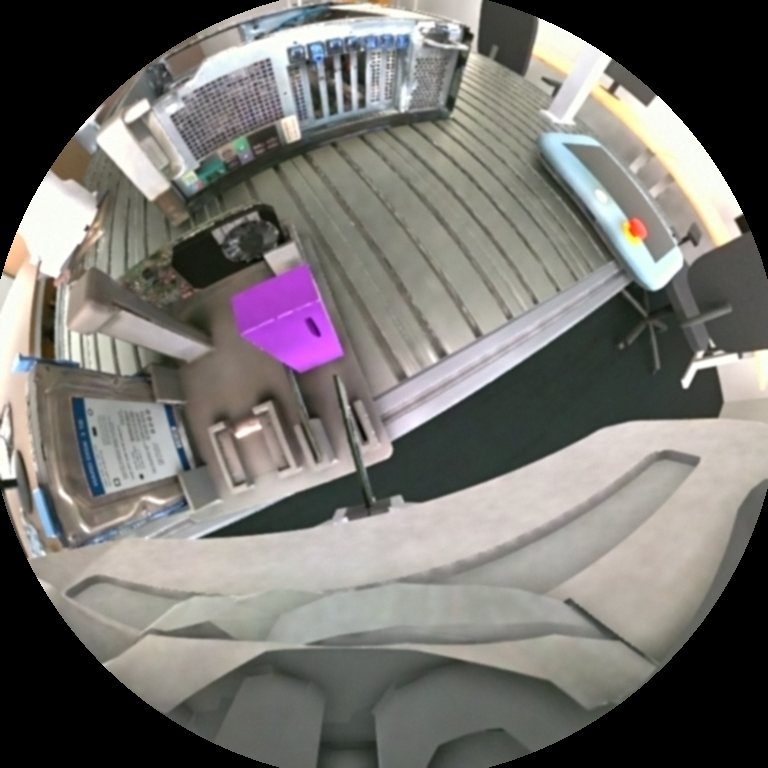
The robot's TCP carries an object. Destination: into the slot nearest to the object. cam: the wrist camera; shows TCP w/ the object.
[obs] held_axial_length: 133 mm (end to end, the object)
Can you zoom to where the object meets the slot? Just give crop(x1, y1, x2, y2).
crop(150, 210, 470, 530)
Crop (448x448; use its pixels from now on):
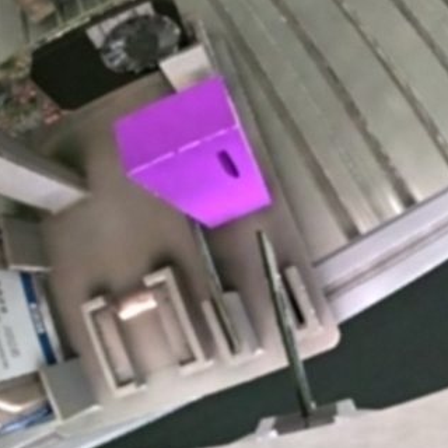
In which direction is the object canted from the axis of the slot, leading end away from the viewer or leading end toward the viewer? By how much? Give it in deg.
Away, 2°
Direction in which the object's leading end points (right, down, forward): [-0.25, -0.96, 0.13]
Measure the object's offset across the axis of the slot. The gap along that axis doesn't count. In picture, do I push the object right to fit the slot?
No
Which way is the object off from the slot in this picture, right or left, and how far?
Right, 2.9 mm
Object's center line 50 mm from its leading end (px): (299, 378)
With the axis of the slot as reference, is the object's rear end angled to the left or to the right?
Left
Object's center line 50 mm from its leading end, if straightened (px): (318, 371)
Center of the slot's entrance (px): (228, 166)
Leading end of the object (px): (264, 238)
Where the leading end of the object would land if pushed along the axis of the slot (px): (235, 160)
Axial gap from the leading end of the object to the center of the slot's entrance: 3.07 cm
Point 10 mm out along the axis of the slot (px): (237, 190)
